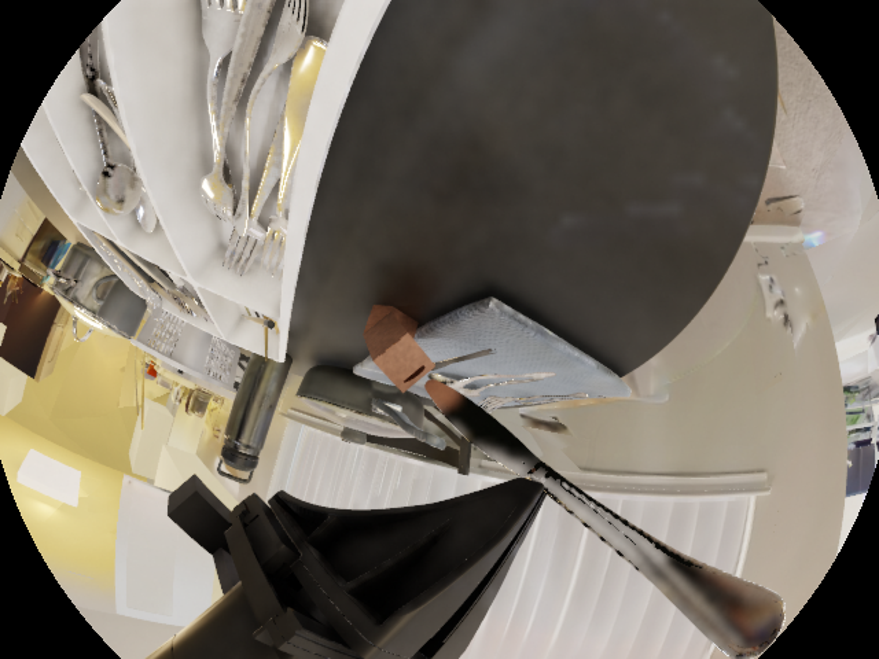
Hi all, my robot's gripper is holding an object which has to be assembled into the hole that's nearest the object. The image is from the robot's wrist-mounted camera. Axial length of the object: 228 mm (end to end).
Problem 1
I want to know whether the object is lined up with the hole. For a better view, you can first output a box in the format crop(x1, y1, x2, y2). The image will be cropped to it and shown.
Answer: crop(350, 320, 490, 460)
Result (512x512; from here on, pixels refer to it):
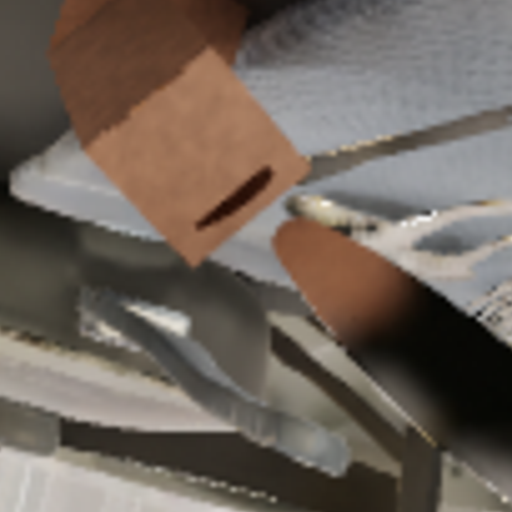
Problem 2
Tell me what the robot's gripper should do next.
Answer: Swing the object's rear end 6.0° left and 3.9° down in the image, pivoting on its leading end. Move the object 6.5 mm left and 2.6 mm up in the image. Then guide it straight in.
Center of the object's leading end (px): (280, 225)
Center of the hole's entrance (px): (236, 201)
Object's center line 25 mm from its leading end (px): (339, 275)
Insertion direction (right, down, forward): [-0.34, -0.28, 0.90]
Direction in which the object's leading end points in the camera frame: [-0.43, -0.20, 0.88]
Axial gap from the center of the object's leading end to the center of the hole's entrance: 7.9 mm
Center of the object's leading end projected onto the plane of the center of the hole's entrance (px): (268, 208)
